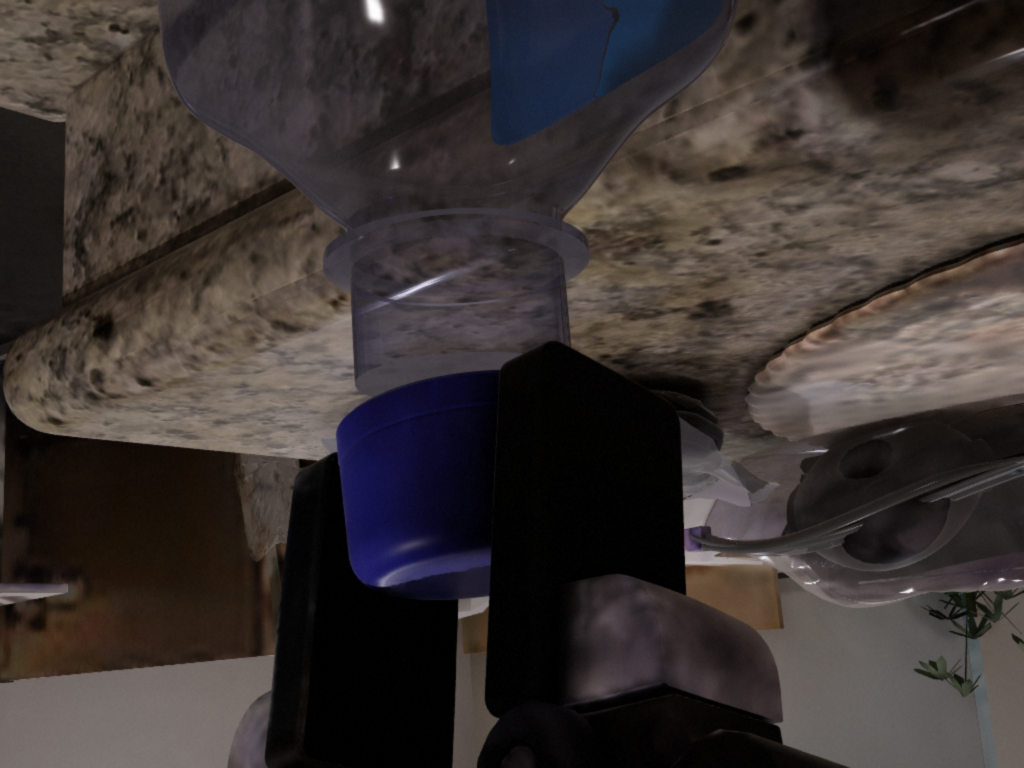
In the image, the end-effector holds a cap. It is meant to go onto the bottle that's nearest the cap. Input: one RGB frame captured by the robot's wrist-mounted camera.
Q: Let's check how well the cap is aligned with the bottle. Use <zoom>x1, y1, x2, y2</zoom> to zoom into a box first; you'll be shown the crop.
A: <zoom>300, 240, 690, 630</zoom>
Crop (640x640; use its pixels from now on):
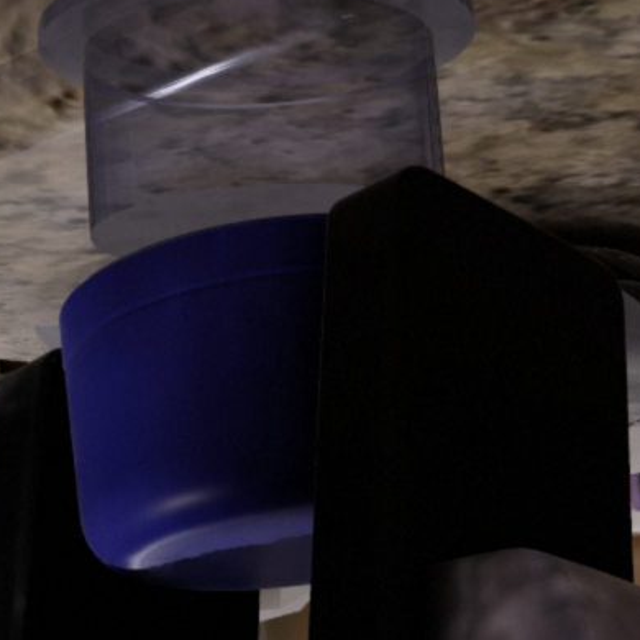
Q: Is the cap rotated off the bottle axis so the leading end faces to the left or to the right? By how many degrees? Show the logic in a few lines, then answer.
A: Leading end at [276, 295]
10 mm back along its center line: [293, 429]
If it were straight, that would be at [284, 434]
The difference has a component of 9.1 px to the right
At about 14.33 px/mm, that's 9.1 / 14.33 = 0.6 mm
Its back end leans asin(0.6 / 10) = 3° that way, so its leading end points to the left
=> left, 3°
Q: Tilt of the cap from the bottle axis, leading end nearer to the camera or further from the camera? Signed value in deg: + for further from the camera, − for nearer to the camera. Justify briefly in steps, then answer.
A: Leading end at [276, 295]
10 mm back along its center line: [293, 429]
If it were straight, that would be at [284, 434]
The difference has a component of 2.9 px nearer to the camera
At about 2.03 px/mm, that's 2.9 / 2.03 = 1.4 mm
Its back end leans asin(1.4 / 10) = 8° that way, so its leading end points further from the camera
=> 8
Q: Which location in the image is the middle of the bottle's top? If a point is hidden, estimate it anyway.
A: [269, 230]
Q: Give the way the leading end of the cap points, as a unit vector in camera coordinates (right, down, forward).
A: [-0.13, -0.92, 0.37]
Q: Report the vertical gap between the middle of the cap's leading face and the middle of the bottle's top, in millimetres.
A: 4.9 mm
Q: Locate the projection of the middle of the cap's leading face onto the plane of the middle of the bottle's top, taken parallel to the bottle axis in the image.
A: [272, 229]
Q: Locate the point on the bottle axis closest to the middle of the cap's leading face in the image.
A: [273, 297]
